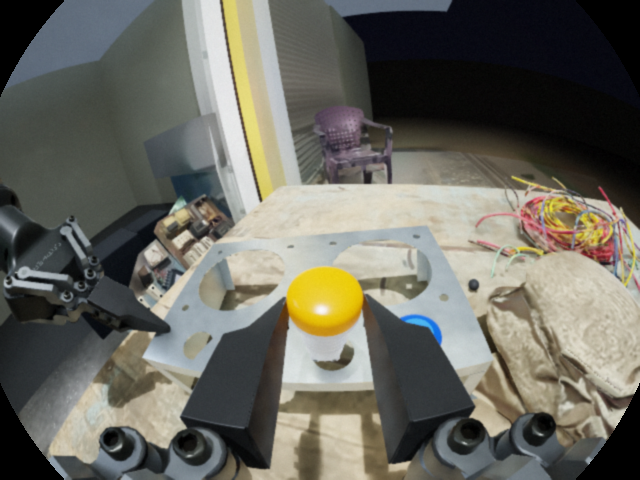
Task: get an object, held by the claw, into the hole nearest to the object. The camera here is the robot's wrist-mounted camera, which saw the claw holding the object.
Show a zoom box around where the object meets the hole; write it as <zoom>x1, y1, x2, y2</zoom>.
<zoom>250, 270, 380, 400</zoom>
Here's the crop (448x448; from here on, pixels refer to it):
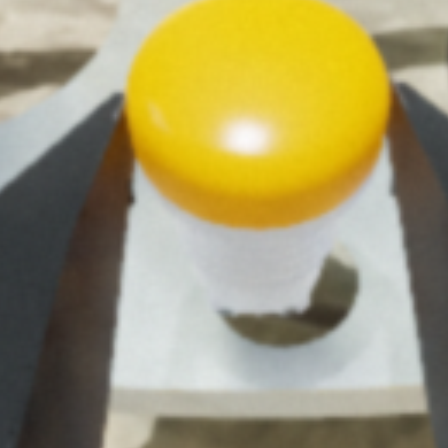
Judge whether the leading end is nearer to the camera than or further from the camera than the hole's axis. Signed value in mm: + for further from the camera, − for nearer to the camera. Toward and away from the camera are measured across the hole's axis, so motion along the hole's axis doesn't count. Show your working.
Leading end at (257, 283), hole at (286, 283)
Gap along the axis ≈ 2.2 mm
Pushed straight in, it lands at (259, 291)
Its miss has a component of 1.6 px nearer to the camera
Scale that way ≈ 5.62 px/mm
Offset = 1.6 / 5.62 = 0.3 mm
Final answer: -0.3
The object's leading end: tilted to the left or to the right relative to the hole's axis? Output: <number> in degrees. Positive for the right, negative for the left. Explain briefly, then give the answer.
Leading end at (257, 283)
50 mm back along its center line: (257, 63)
If it were straight, that would be at (196, 33)
The difference has a component of 53.2 px to the right
At about 9.91 px/mm, that's 53.2 / 9.91 = 5.4 mm
Its upper end leans asin(5.4 / 50) = 6° that way, so its leading end points to the left
Final answer: -6
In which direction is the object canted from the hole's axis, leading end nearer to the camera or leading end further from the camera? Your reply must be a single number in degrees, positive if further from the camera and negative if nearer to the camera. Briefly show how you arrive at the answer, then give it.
If it were straight, the object would be seen about 32° from end-on
It's seen about 26° from end-on
Its upper end leans 32 - 26 = 6° nearer to the camera, so its leading end points further from the camera
Final answer: 6
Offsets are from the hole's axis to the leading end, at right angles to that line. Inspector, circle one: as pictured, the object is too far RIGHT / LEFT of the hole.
Left
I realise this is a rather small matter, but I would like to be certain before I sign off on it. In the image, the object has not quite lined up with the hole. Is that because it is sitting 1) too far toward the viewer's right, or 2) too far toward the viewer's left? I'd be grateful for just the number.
2
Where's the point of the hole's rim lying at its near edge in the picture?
(301, 345)
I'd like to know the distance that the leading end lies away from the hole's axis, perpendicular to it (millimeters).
4.0
